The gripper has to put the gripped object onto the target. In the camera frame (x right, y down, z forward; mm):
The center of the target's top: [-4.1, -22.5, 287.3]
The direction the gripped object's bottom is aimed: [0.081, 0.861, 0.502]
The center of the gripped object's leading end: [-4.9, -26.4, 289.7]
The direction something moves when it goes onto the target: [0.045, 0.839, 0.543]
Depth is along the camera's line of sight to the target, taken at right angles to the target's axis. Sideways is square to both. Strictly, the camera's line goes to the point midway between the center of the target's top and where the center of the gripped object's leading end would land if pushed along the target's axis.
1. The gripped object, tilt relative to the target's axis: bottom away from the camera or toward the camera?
toward
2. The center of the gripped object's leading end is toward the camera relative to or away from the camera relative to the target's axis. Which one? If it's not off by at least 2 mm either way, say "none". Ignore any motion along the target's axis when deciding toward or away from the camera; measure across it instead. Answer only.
away
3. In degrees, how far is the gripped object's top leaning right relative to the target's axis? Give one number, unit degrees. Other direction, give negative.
-2
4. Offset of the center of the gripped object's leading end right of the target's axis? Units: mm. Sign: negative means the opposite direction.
-1
